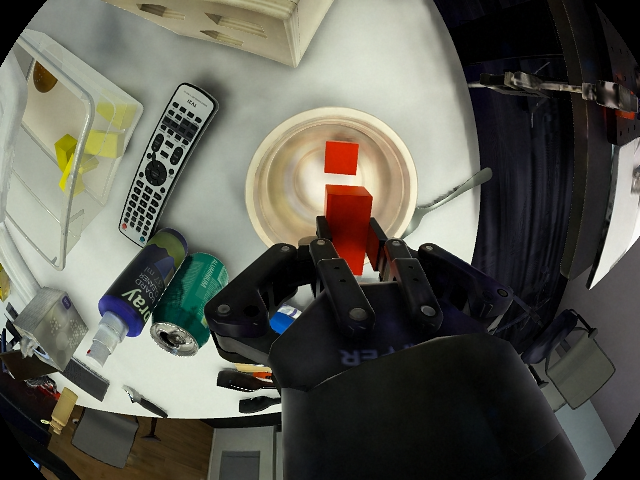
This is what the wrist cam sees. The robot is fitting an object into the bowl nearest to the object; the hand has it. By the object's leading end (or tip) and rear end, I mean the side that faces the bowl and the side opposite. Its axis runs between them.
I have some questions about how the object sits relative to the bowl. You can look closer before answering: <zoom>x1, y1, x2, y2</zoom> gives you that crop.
<zoom>200, 70, 460, 330</zoom>
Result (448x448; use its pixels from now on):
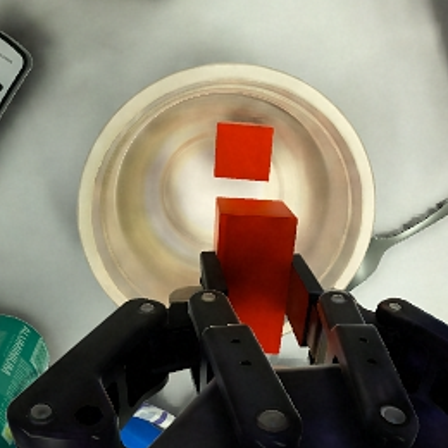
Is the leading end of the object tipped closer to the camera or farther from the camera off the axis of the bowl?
farther
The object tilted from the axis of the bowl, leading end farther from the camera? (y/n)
yes
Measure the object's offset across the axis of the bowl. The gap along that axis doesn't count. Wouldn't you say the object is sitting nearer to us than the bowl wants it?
No
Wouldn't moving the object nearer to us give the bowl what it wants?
Yes
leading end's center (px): (244, 262)
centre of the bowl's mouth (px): (231, 221)
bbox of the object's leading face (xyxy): [208, 196, 283, 321]
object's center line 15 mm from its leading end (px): (248, 275)
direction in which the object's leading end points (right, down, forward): [-0.03, -0.42, 0.91]
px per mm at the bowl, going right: 2.0
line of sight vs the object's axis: 22°
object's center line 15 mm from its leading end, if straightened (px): (249, 278)
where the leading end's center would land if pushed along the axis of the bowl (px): (236, 239)
